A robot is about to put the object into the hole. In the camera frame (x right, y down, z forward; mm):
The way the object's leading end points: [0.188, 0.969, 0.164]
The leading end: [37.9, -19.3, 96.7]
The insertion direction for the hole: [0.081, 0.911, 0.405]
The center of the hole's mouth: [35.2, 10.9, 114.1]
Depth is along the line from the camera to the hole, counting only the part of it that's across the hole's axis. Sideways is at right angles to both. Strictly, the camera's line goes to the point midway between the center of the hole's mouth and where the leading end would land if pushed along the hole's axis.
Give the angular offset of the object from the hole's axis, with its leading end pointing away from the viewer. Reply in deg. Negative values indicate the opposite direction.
-11
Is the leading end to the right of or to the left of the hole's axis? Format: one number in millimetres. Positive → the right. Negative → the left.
6.4
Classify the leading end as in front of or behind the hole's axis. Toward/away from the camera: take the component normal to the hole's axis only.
In front
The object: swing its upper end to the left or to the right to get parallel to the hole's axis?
Right
